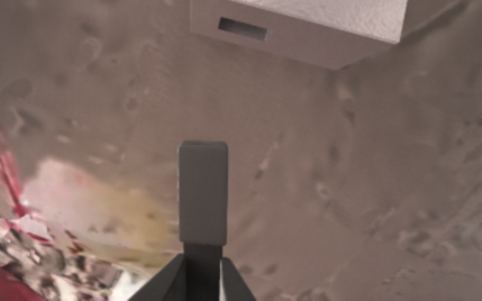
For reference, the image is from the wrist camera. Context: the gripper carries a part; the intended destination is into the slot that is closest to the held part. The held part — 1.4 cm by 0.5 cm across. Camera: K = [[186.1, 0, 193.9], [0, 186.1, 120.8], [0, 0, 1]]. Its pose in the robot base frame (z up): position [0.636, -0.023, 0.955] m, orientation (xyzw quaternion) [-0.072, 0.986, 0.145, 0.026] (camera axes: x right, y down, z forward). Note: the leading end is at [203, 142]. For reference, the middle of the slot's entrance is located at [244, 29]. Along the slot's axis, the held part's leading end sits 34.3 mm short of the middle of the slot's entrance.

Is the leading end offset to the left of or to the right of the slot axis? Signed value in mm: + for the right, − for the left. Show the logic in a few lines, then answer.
Leading end at [203, 142], slot at [244, 29]
Gap along the axis ≈ 34.3 mm
Pushed straight in, it lands at [232, 30]
Its miss has a component of 11.4 px to the left
Scale that way ≈ 3.44 px/mm
Offset = 11.4 / 3.44 = 3.3 mm
Final answer: -3.3

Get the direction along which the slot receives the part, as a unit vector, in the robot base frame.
[-0.11, -0.93, -0.36]

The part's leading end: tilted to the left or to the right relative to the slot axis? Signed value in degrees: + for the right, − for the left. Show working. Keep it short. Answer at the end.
Leading end at [203, 142]
30 mm back along its center line: [202, 239]
If it were straight, that would be at [175, 249]
The difference has a component of 24.6 px to the right
At about 3.51 px/mm, that's 24.6 / 3.51 = 7.0 mm
Its rear end leans asin(7.0 / 30) = 13° that way, so its leading end points to the left
Final answer: -13

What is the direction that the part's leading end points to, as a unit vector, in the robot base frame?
[0.15, -0.97, -0.17]

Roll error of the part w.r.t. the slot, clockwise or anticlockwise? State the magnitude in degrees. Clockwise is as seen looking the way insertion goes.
Anticlockwise, 7°

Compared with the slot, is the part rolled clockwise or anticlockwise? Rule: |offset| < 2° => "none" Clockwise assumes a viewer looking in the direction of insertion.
Anticlockwise

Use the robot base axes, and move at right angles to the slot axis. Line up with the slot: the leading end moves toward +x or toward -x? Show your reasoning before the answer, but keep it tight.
Move to the right ≈ 3.3 mm, along [-0.99, 0.07, 0.10]
Move further from the camera ≈ -1.4 mm, along [-0.07, 0.37, -0.93]
x: 3.3 × -0.99 + -1.4 × -0.07 = -3.2 mm
Final answer: -x

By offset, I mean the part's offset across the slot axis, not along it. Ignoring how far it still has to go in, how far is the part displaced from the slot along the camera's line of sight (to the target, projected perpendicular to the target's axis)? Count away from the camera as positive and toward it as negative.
+1.4 mm

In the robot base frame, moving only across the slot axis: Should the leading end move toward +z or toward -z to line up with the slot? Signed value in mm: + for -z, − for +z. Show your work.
Move to the right ≈ 3.3 mm, along [-0.99, 0.07, 0.10]
Move further from the camera ≈ -1.4 mm, along [-0.07, 0.37, -0.93]
z: 3.3 × 0.1 + -1.4 × -0.93 = 1.6 mm
Final answer: -1.6

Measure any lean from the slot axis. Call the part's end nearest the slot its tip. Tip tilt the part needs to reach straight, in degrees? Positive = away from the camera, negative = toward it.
+12°

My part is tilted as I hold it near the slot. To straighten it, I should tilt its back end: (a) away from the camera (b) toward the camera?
b

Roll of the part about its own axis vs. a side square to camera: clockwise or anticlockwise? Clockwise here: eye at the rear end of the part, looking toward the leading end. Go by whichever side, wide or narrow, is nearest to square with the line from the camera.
Anticlockwise

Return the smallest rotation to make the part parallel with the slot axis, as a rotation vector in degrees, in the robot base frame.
[11, 4, -14]

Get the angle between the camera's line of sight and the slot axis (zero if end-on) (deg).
58°

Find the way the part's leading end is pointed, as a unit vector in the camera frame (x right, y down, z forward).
[0.00, -0.99, -0.12]

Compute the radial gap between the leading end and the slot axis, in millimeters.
3.6 mm
